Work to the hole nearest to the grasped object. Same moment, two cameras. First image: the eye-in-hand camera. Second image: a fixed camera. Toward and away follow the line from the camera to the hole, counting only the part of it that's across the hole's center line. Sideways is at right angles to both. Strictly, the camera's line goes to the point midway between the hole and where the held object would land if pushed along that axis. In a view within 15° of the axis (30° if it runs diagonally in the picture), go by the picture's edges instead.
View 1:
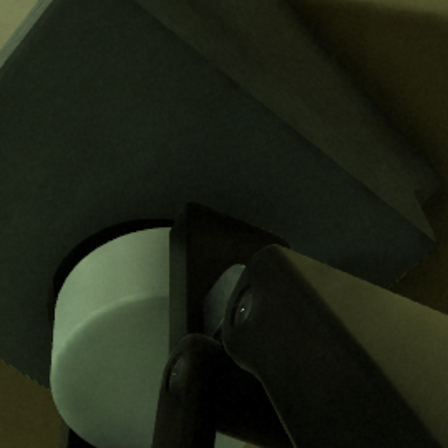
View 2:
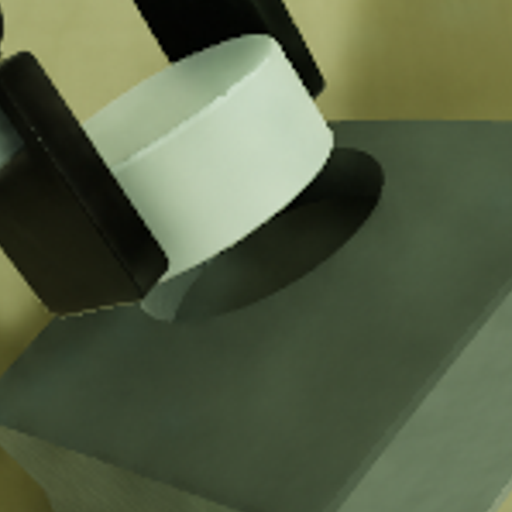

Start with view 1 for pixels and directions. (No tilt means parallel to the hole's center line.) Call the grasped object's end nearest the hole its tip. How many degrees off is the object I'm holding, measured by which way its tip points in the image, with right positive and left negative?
-2°

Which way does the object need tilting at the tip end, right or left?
Right

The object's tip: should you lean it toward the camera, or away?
away

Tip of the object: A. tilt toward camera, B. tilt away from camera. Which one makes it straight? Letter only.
B

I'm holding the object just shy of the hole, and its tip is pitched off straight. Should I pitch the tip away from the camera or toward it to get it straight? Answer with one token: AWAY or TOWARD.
AWAY

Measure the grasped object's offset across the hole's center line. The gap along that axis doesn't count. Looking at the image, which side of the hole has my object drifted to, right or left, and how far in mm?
Right, 2.8 mm

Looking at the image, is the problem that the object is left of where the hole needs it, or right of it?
It's right of it.

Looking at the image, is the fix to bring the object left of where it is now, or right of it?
The fix is to bring it left.

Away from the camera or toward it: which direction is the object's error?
Toward the camera.

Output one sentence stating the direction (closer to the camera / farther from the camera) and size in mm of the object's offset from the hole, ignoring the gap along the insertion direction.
The object is 6.2 mm closer to the camera.
